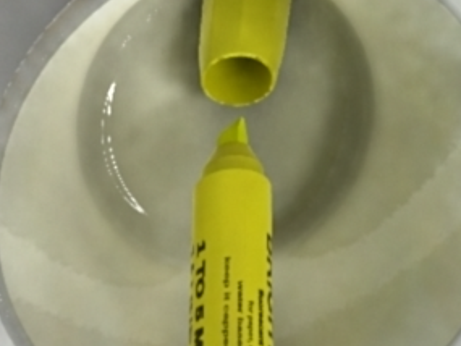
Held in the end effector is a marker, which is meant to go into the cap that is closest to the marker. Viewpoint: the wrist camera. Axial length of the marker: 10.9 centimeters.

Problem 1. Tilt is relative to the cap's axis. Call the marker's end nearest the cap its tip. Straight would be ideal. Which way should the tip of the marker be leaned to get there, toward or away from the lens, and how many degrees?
Away from the lens, 4°
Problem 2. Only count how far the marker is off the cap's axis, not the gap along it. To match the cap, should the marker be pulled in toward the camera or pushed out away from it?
Pushed out
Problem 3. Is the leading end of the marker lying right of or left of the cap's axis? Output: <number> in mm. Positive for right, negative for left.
0.2
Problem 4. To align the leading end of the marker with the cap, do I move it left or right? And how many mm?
0.2 mm left
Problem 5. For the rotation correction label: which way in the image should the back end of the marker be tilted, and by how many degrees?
Left, 5°
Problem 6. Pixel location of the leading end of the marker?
x=234, y=120
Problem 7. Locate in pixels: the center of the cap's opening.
x=237, y=81
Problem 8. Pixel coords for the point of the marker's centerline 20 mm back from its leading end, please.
x=233, y=207
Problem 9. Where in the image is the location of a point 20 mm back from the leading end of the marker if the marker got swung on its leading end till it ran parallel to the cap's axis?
x=225, y=203
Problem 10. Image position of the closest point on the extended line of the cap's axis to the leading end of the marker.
x=232, y=127
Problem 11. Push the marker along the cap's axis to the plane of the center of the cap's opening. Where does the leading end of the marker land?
x=239, y=74
